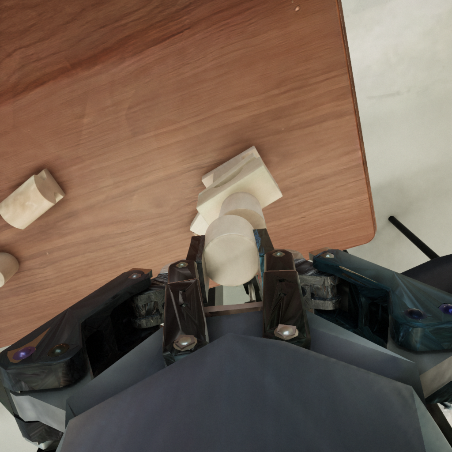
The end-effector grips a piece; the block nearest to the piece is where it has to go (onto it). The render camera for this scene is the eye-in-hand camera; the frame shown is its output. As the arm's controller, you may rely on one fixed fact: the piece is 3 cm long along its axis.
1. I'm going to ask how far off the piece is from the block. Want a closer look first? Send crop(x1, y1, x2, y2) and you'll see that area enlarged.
crop(190, 160, 320, 290)
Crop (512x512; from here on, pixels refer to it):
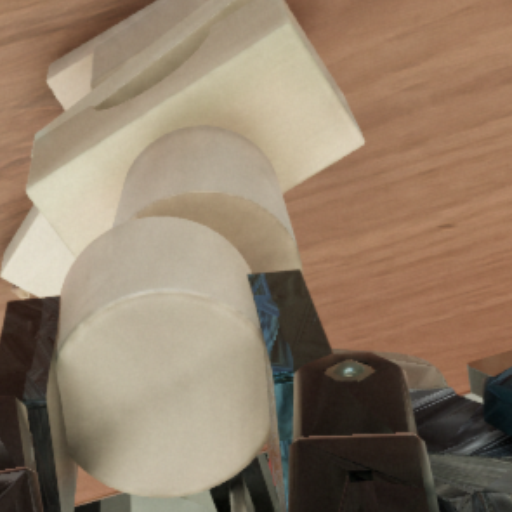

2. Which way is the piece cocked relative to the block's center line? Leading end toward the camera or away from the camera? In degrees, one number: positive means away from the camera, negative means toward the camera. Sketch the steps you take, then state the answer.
Leading end at (158, 309)
30 mm back along its center line: (165, 398)
If it were straight, that would be at (164, 421)
The difference has a component of 21.9 px toward the camera
At about 6.94 px/mm, that's 21.9 / 6.94 = 3.2 mm
Its back end leans asin(3.2 / 30) = 6° that way, so its leading end points away from the camera
Final answer: +6

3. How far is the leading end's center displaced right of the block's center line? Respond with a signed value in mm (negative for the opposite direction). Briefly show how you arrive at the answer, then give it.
Leading end at (158, 309), block at (202, 285)
Gap along the axis ≈ 13.3 mm
Pushed straight on, it lands at (156, 269)
Its miss has a component of 44.1 px left
Scale that way ≈ 6.52 px/mm
Offset = 44.1 / 6.52 = 6.8 mm
Final answer: -6.8

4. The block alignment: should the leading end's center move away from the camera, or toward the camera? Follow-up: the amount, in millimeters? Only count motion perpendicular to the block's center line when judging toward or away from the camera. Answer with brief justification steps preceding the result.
Leading end at (158, 309), block at (202, 285)
Gap along the axis ≈ 13.3 mm
Pushed straight on, it lands at (156, 269)
Its miss has a component of 19.6 px toward the camera
Scale that way ≈ 5.85 px/mm
Offset = 19.6 / 5.85 = 3.4 mm
Final answer: Away, 3.4 mm

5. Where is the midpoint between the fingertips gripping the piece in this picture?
(161, 350)

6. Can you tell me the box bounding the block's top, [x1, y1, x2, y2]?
[100, 192, 304, 373]

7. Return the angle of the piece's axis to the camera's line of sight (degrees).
21°

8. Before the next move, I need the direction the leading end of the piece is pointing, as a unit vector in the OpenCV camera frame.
[-0.02, -0.33, 0.94]
